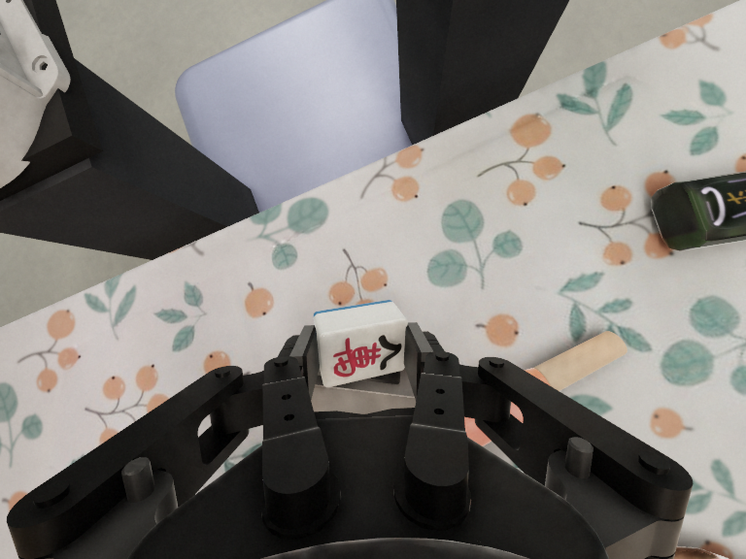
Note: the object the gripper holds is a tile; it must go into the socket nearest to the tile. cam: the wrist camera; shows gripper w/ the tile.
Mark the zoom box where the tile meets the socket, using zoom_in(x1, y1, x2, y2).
zoom_in(290, 280, 460, 450)
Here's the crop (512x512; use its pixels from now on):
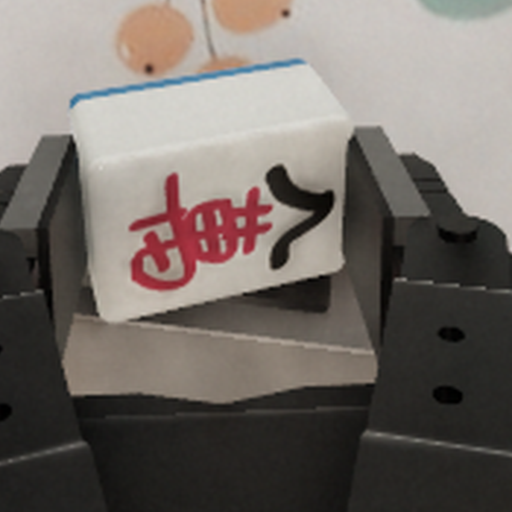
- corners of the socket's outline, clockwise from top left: x=108, y=202, x=336, y=227, x=328, y=314, x=71, y=283

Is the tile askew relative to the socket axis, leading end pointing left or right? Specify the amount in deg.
1.3 degrees right

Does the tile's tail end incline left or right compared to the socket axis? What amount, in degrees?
1.3 degrees left
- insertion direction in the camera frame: [-0.02, 0.91, 0.42]
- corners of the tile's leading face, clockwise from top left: x=82, y=244, x=302, y=199, x=346, y=273, x=102, y=330

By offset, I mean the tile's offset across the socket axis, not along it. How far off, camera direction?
2.7 mm too close to the camera.

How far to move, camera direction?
2.7 mm away from the camera.
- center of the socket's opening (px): x=209, y=254
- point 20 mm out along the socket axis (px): x=210, y=161

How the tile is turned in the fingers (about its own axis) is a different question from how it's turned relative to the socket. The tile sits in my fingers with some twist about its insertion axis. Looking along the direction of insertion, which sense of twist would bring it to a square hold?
Clockwise
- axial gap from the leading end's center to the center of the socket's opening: 1.3 mm

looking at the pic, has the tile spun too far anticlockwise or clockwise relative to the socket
anticlockwise

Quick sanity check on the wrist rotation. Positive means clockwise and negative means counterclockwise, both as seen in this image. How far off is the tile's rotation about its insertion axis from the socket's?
-25.9°
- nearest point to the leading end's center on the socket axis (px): x=209, y=248
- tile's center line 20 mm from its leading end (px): x=209, y=165
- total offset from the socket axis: 2.7 mm
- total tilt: 1.4 degrees
